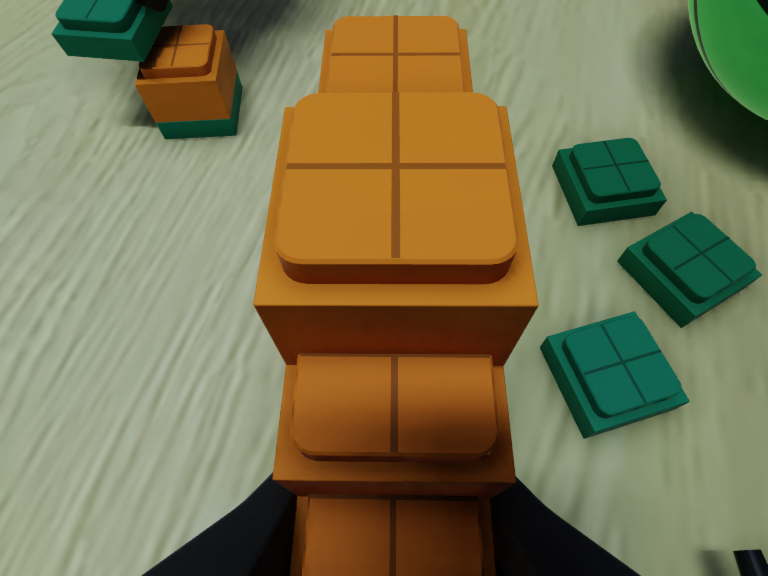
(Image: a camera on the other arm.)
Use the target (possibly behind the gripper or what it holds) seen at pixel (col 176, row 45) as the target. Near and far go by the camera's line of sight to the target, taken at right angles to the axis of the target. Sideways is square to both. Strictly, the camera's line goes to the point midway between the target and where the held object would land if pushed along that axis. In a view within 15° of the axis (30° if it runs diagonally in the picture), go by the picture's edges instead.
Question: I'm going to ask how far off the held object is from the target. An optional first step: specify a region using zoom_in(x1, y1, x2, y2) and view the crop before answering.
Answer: zoom_in(0, 0, 250, 250)
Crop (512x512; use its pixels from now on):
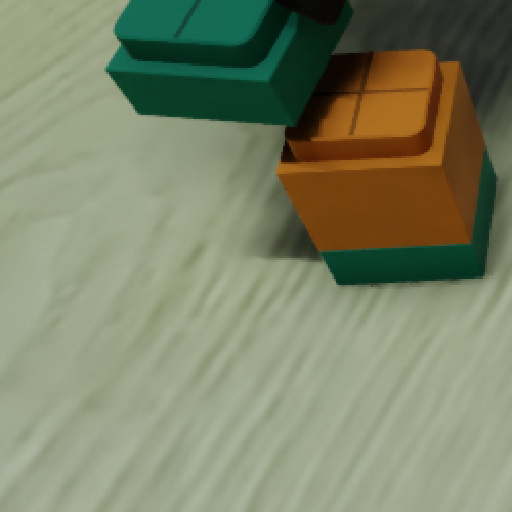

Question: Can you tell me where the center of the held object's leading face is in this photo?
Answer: (249, 62)

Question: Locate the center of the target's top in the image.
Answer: (361, 92)

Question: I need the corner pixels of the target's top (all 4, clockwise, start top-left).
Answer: (304, 53), (439, 46), (422, 133), (278, 140)

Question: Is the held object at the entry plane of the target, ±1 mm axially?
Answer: No

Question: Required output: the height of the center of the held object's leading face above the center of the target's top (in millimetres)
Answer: 5.1 mm

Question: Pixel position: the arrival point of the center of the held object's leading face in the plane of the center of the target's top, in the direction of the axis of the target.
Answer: (261, 87)

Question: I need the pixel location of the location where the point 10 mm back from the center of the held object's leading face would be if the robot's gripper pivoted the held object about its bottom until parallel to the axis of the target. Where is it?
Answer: (222, 9)

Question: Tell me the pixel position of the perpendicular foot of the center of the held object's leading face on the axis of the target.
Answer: (350, 67)

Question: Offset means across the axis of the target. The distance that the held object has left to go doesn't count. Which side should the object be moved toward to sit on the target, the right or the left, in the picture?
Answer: right

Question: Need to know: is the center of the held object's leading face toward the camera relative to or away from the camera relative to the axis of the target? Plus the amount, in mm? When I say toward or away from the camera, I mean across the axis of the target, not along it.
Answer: Away, 11.1 mm

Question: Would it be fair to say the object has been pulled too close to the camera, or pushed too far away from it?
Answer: pushed

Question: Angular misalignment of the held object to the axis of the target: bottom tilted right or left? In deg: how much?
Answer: Right, 4°

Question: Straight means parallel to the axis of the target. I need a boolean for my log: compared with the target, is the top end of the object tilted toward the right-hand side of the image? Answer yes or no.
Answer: no

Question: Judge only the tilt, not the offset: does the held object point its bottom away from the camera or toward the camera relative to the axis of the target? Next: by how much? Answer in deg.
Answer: Away, 3°

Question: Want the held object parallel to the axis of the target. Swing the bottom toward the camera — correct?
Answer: Yes

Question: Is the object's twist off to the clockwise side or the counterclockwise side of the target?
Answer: clockwise

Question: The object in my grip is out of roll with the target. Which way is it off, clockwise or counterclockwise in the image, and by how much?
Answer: Clockwise, by 13°.
